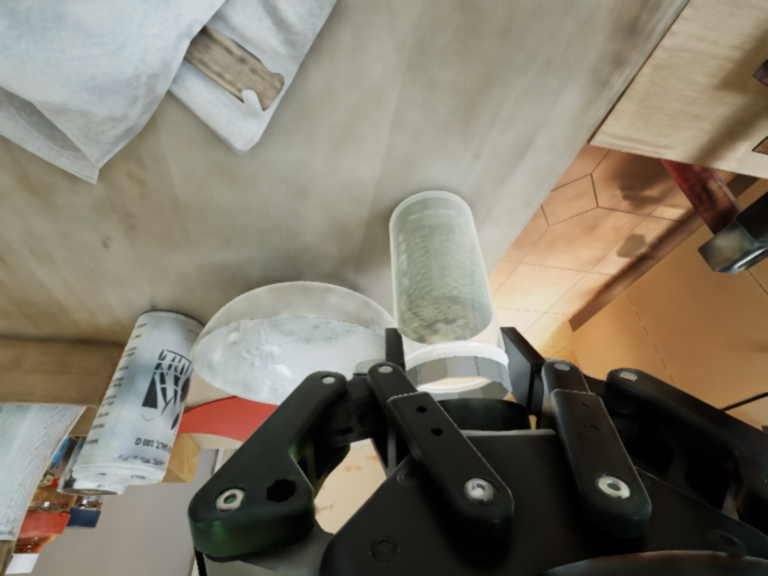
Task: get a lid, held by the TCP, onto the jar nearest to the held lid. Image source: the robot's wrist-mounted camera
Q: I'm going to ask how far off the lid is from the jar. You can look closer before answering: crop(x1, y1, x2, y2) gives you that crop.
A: crop(340, 330, 530, 520)
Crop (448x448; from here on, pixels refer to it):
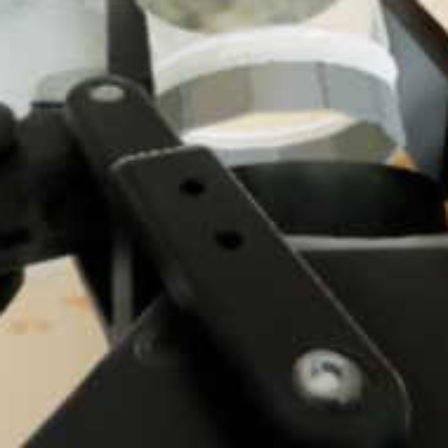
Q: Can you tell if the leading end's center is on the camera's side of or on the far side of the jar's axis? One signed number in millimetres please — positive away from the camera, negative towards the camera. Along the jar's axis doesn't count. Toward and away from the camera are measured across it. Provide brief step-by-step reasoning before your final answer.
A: Leading end at [283, 204], jar at [272, 159]
Gap along the axis ≈ 7.8 mm
Pushed straight on, it lands at [276, 158]
Its miss has a component of 1.1 px towards the camera
Scale that way ≈ 2.0 px/mm
Offset = 1.1 / 2.0 = 0.6 mm
=> -0.6
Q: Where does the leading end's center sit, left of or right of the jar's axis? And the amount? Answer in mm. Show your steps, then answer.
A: Leading end at [283, 204], jar at [272, 159]
Gap along the axis ≈ 7.8 mm
Pushed straight on, it lands at [276, 158]
Its miss has a component of 4.5 px right
Scale that way ≈ 5.89 px/mm
Offset = 4.5 / 5.89 = 0.8 mm
=> Right, 0.8 mm
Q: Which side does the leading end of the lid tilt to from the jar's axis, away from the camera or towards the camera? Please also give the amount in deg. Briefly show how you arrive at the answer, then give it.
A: Leading end at [283, 204]
10 mm back along its center line: [291, 268]
If it were straight, that would be at [293, 267]
The difference has a component of 0.8 px away from the camera
At about 1.52 px/mm, that's 0.8 / 1.52 = 0.5 mm
Its rear end leans asin(0.5 / 10) = 3° that way, so its leading end points towards the camera
=> Towards, 3°
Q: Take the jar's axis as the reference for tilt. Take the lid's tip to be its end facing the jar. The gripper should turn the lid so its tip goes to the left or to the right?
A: So the tip goes to the left.
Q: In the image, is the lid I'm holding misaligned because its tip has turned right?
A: Yes
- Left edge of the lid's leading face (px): [133, 213]
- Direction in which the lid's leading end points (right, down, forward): [-0.01, -0.84, 0.55]
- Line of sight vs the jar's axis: 71°
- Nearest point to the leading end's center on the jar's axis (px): [279, 205]
